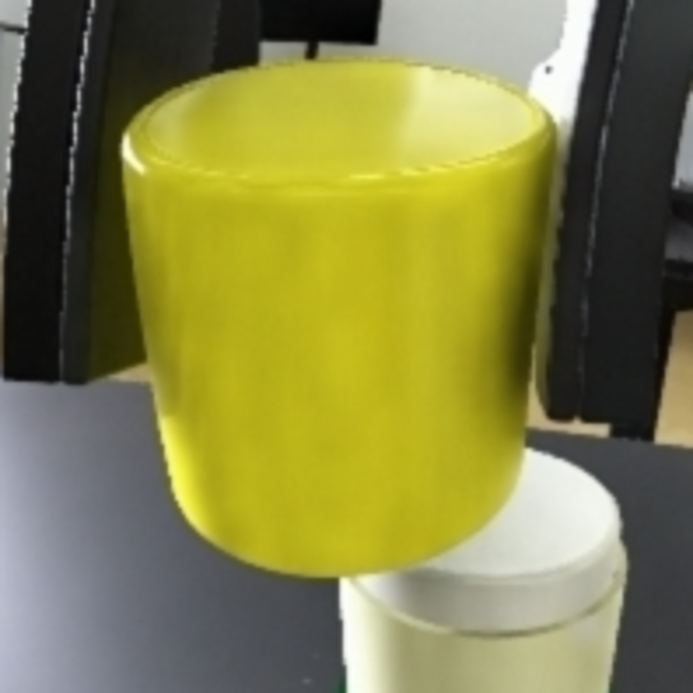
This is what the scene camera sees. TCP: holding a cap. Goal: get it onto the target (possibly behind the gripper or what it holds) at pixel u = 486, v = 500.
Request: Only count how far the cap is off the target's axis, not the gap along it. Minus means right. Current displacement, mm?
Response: 12.4 mm
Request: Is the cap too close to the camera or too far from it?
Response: Too close
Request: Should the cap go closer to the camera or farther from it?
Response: Farther
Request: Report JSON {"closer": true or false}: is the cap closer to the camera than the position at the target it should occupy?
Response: {"closer": true}
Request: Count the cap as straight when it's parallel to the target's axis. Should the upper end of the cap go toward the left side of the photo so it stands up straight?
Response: No
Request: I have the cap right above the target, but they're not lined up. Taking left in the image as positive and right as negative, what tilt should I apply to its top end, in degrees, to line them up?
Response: -1.7°
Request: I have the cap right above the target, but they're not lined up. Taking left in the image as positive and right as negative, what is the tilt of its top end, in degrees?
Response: 1.7°
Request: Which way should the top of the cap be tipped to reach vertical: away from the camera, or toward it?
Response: away
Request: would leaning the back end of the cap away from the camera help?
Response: yes
